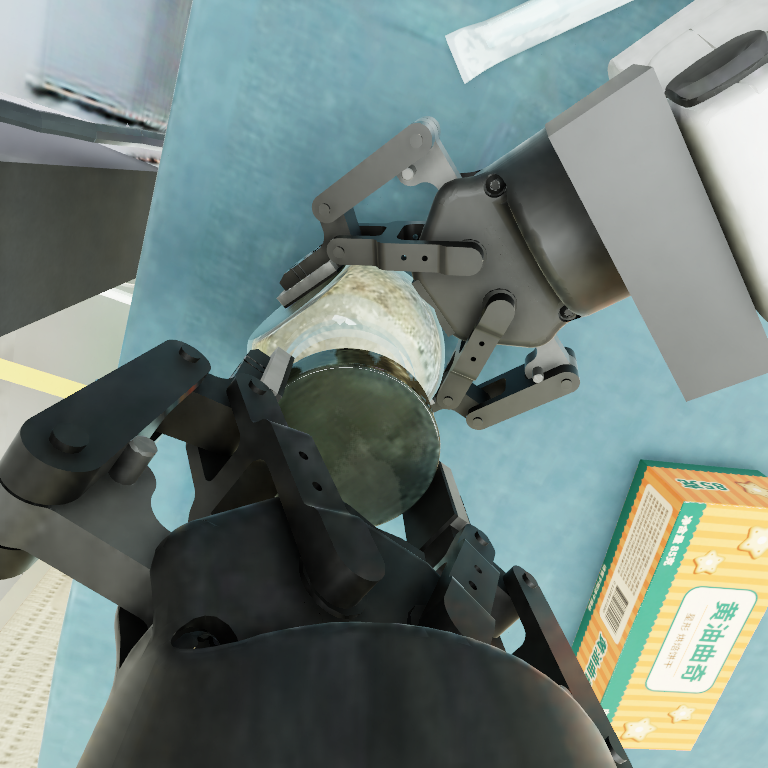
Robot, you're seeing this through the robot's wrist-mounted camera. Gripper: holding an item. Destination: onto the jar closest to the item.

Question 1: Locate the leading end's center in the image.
(346, 431)
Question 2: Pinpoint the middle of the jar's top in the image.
(346, 399)
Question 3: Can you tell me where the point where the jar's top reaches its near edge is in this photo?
(348, 328)
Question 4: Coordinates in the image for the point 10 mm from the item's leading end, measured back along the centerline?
(346, 443)
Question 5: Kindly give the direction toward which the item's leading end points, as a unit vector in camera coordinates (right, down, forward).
[-0.06, -0.37, 0.93]
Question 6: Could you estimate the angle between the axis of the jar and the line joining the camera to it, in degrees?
23.4
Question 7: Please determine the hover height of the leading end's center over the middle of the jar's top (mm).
22.8
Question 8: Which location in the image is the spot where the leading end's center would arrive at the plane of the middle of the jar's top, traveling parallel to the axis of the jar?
(347, 406)
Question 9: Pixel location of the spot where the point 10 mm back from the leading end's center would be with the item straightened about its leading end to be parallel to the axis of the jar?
(346, 443)
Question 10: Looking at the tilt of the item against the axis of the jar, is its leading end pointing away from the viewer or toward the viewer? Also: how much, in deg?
0.1° toward
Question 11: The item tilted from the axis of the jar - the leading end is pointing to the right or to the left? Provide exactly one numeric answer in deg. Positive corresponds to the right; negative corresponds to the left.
-0.3
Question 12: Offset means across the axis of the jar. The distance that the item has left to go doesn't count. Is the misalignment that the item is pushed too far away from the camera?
Yes
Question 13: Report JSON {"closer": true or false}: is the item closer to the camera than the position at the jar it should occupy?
{"closer": false}
